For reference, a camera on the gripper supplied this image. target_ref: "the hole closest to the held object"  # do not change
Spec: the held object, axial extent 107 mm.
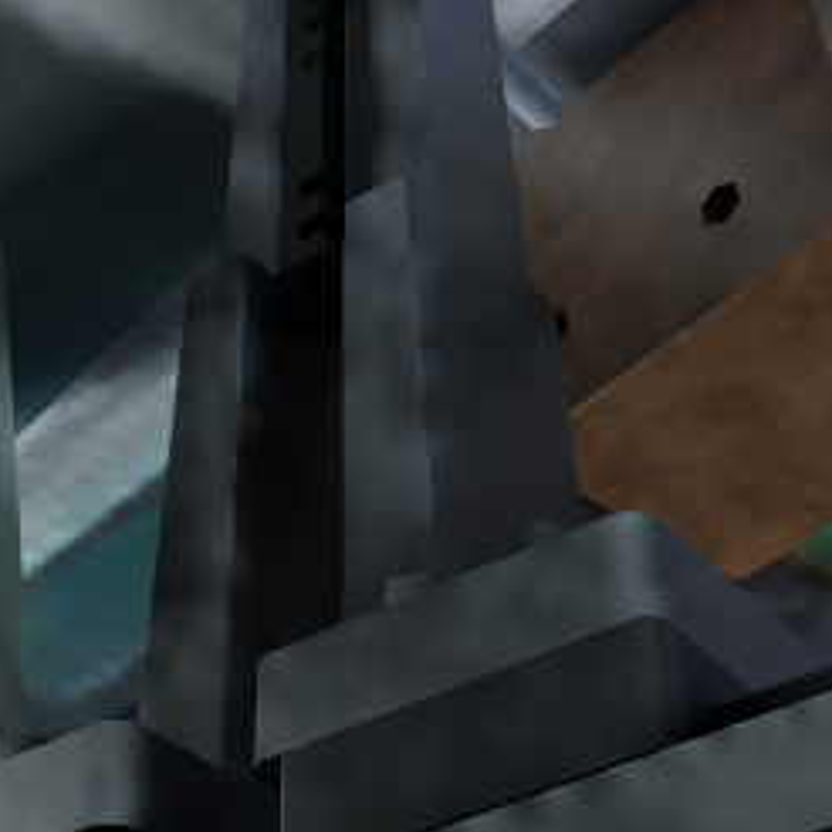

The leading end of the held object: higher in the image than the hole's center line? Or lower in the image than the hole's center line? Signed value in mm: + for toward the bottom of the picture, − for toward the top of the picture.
2.2

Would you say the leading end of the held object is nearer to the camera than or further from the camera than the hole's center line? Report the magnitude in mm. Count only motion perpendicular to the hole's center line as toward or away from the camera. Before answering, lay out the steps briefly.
Leading end at (547, 112), hole at (720, 204)
Gap along the axis ≈ 22.0 mm
Pushed straight in, it lands at (692, 210)
Its miss has a component of 19.5 px further from the camera
Scale that way ≈ 5.99 px/mm
Offset = 19.5 / 5.99 = 3.3 mm
Answer: Further, 3.3 mm

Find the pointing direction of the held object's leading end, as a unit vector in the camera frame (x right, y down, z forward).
[0.57, 0.60, 0.56]
